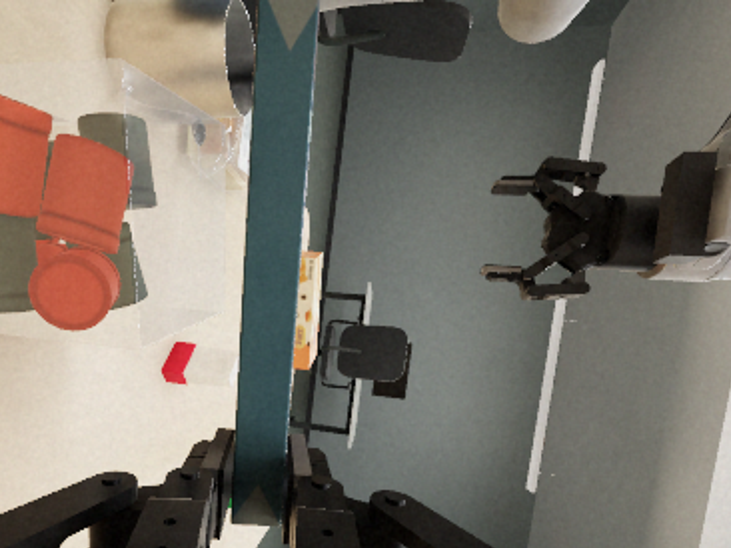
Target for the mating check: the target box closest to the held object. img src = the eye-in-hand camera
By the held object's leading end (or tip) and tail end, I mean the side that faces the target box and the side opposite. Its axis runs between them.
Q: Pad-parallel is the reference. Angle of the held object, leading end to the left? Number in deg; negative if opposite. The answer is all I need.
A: 88

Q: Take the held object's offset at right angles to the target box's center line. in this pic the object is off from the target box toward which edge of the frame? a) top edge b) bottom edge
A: b

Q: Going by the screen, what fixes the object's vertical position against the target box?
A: Bring it higher

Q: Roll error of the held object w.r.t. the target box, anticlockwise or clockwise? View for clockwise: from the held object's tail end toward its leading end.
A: clockwise

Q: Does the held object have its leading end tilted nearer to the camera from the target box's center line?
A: yes

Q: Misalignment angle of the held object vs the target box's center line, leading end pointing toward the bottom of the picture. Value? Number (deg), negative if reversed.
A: -1

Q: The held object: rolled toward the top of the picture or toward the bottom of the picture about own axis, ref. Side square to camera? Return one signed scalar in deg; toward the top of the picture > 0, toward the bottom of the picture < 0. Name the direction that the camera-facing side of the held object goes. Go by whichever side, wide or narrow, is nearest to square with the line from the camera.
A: -1
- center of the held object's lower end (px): (255, 287)
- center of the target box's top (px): (188, 222)
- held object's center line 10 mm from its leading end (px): (281, 289)
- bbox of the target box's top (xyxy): [120, 54, 226, 352]
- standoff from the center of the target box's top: 28.3 mm
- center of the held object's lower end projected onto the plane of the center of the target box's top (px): (188, 282)
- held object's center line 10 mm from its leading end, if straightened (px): (280, 289)
